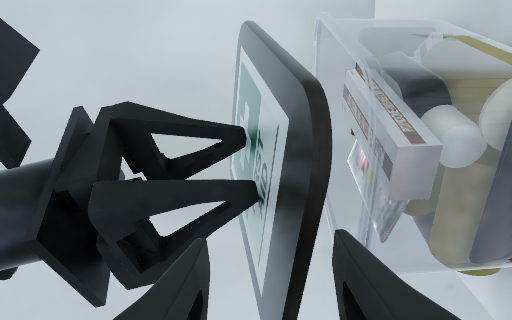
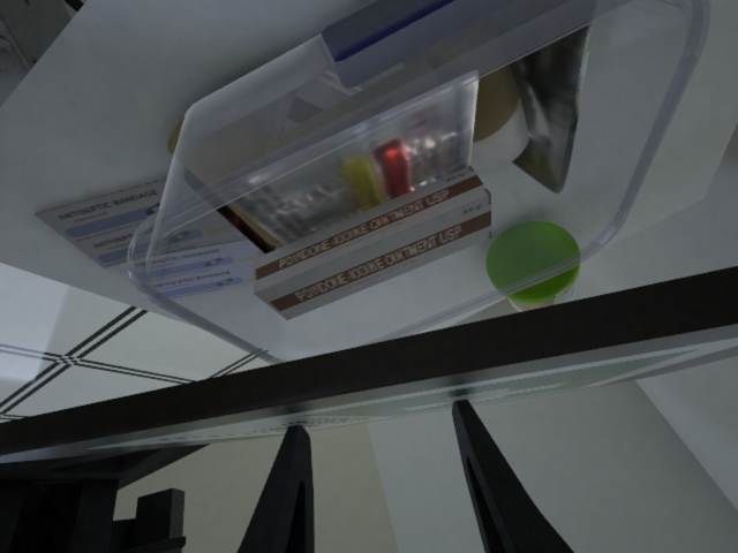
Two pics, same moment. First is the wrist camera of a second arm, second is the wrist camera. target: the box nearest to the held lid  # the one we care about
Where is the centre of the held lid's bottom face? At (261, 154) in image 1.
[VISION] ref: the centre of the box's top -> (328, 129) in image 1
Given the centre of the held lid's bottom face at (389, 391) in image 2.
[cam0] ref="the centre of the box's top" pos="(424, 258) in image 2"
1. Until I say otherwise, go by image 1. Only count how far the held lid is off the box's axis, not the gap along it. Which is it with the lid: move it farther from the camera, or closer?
Move it farther from the camera, 25.3 mm.
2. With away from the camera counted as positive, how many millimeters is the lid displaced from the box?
-25.3 mm
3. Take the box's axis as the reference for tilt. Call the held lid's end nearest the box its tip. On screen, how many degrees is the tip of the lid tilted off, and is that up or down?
3°, down
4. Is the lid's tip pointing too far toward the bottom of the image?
Yes
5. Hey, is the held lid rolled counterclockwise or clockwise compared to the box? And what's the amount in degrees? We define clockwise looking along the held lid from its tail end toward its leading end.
counterclockwise, 1 degree
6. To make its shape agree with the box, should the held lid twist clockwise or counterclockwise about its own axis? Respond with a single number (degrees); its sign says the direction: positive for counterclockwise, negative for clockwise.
-1
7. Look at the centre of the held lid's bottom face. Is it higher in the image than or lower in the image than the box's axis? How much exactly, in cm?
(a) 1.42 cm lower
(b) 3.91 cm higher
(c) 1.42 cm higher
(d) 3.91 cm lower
a
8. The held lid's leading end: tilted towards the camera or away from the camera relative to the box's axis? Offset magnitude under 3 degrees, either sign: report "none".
away
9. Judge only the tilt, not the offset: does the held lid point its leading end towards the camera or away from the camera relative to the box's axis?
away
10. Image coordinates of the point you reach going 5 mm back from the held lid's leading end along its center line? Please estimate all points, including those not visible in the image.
(253, 154)
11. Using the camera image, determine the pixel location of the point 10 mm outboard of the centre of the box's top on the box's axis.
(313, 130)
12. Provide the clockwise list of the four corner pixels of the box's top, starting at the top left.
(314, 6), (379, 76), (349, 312), (309, 149)
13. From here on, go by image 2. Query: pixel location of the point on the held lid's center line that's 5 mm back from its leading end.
(391, 408)
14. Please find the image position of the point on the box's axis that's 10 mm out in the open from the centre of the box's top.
(433, 277)
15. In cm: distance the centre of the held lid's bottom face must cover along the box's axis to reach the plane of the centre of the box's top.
4.42 cm
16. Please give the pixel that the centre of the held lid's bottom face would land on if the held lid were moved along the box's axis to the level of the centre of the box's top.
(357, 285)
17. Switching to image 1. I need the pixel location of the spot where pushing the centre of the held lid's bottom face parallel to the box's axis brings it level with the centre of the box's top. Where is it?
(335, 152)
